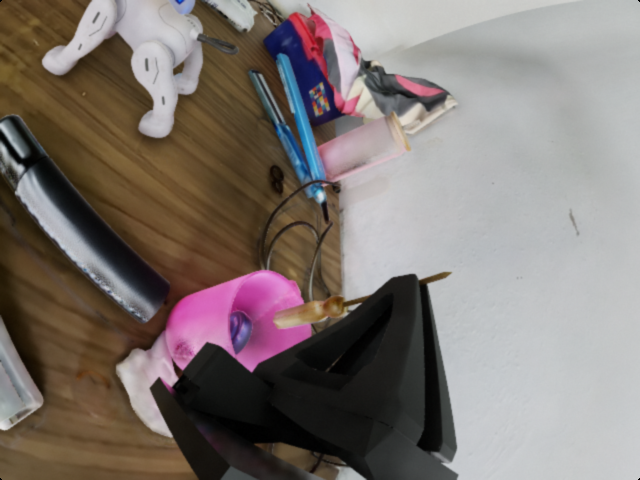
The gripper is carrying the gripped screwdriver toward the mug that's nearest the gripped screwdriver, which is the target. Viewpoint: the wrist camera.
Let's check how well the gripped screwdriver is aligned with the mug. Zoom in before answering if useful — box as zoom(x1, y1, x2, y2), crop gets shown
zoom(140, 190, 370, 420)
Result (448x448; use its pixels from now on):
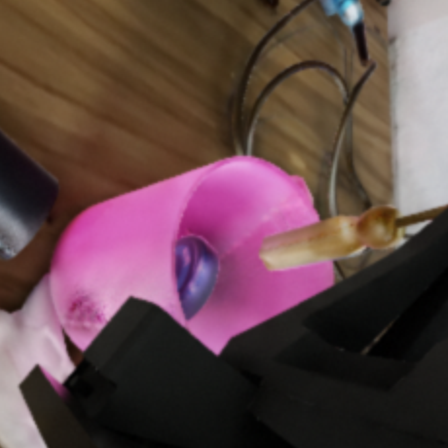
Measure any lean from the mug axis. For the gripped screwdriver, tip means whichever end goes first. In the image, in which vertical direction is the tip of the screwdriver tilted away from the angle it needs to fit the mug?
Down
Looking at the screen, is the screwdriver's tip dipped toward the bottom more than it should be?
Yes
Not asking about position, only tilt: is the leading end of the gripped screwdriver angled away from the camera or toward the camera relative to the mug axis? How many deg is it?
9° away
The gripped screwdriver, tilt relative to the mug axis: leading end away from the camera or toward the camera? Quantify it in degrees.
9° away
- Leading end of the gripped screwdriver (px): [269, 254]
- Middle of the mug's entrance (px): [264, 271]
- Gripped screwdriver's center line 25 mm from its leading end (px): [319, 242]
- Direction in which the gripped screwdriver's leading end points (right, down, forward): [-0.73, 0.34, 0.59]
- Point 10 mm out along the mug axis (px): [286, 268]
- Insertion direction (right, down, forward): [-0.83, 0.28, 0.48]
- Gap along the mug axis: 3 mm
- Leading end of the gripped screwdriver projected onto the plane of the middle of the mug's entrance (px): [262, 255]
